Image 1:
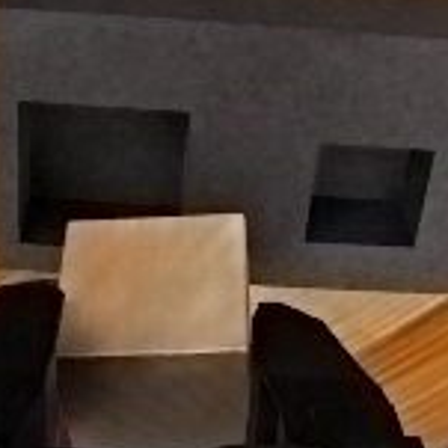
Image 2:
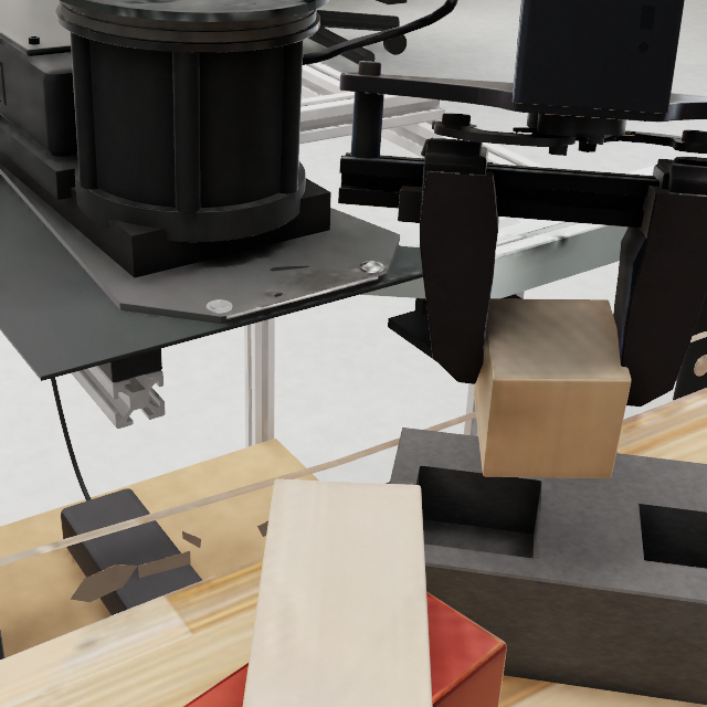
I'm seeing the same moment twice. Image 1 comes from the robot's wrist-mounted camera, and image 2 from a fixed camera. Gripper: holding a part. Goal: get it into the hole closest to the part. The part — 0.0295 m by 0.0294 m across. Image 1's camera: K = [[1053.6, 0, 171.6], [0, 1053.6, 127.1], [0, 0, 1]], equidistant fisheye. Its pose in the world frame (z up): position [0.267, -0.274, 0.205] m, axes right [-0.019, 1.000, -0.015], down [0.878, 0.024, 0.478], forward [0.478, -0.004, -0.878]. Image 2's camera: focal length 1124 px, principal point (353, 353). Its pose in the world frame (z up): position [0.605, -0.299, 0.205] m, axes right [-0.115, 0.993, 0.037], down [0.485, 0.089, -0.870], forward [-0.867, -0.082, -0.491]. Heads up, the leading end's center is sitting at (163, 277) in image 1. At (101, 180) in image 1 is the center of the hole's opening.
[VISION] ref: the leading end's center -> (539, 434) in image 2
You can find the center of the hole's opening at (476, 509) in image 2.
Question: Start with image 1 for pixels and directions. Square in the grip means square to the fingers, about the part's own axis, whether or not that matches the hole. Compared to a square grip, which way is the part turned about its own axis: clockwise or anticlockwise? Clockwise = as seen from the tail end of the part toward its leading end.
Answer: Anticlockwise

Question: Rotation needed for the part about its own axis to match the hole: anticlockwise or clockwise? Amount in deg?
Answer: Clockwise, 9 deg

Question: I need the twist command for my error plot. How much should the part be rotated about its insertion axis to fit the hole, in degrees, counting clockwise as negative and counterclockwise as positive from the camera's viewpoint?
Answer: -9°

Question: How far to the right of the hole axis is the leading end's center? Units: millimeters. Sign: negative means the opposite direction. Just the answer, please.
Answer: +13

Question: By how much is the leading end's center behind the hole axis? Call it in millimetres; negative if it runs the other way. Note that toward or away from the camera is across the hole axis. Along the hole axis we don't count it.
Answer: +2

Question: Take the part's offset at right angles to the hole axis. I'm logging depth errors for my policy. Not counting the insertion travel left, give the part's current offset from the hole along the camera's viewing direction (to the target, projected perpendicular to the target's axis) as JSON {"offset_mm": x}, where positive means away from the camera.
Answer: {"offset_mm": 2}

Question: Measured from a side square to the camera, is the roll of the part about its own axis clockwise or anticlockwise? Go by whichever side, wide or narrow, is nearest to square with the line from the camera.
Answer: Anticlockwise

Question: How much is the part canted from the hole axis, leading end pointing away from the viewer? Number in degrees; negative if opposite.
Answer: -10
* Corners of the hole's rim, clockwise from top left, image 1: (17, 100), (191, 111), (178, 254), (19, 243)
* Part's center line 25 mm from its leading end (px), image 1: (157, 390)
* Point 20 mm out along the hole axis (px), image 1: (93, 239)
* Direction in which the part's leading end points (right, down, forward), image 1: [0.03, -0.62, 0.79]
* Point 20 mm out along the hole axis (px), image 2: (483, 444)
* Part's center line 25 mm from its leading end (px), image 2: (551, 353)
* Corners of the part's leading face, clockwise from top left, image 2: (473, 393), (591, 394), (611, 479), (482, 478)
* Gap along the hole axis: 26 mm
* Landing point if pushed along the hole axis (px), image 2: (527, 522)
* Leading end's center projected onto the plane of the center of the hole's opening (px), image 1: (166, 196)
